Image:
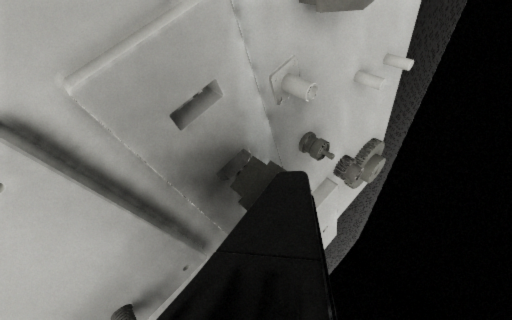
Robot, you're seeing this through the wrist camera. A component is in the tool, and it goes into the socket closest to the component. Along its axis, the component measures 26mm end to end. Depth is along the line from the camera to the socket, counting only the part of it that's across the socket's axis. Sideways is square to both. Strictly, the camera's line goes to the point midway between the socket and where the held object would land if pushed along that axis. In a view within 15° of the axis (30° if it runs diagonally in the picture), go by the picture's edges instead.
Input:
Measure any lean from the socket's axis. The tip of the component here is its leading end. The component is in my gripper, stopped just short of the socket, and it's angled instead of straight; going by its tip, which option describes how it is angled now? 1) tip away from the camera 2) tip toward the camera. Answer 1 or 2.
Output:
1
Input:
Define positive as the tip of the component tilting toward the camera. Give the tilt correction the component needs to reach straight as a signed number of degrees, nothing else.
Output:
4.6
